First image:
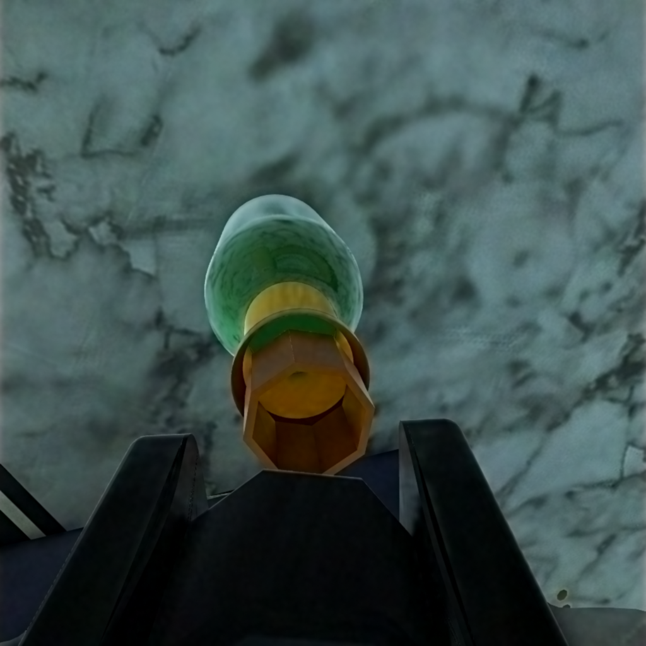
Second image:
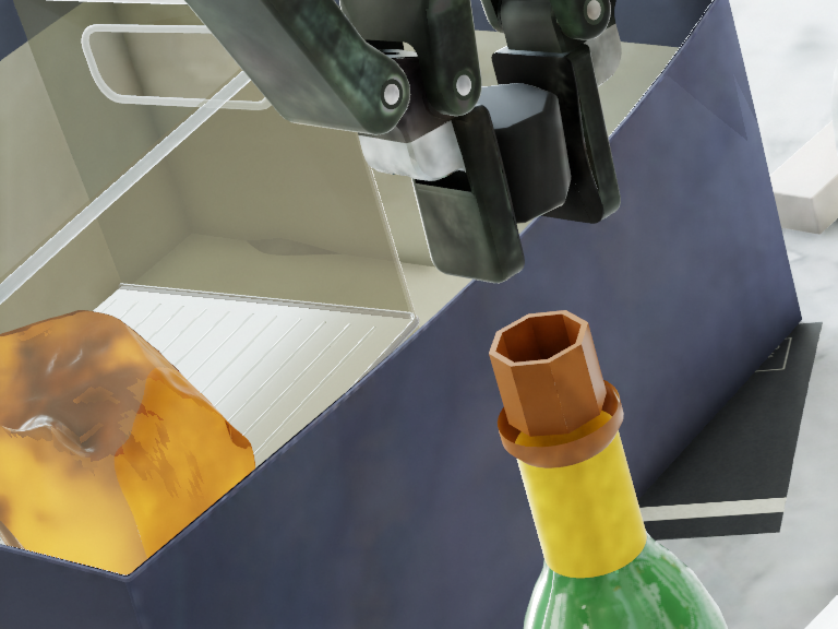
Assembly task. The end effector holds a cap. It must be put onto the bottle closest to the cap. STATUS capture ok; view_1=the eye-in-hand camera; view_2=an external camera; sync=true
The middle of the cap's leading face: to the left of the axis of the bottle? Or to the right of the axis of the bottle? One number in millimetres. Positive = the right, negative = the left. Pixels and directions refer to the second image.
2.0
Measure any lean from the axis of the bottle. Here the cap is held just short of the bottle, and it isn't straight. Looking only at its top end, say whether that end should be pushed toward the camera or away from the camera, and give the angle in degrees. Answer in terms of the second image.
Toward the camera, 3°
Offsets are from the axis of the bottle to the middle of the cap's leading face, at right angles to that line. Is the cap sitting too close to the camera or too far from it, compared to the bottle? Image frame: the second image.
Too far
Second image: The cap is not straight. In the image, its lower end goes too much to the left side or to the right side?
left
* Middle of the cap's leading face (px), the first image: (300, 566)
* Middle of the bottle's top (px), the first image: (309, 424)
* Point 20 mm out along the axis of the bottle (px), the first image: (323, 492)
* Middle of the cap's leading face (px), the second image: (510, 200)
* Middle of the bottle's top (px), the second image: (538, 338)
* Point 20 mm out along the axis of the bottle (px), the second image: (516, 258)
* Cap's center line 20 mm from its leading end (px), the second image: (494, 113)
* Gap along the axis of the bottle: 31.4 mm
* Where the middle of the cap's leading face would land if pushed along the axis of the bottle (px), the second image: (544, 327)
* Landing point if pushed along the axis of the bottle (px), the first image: (286, 435)
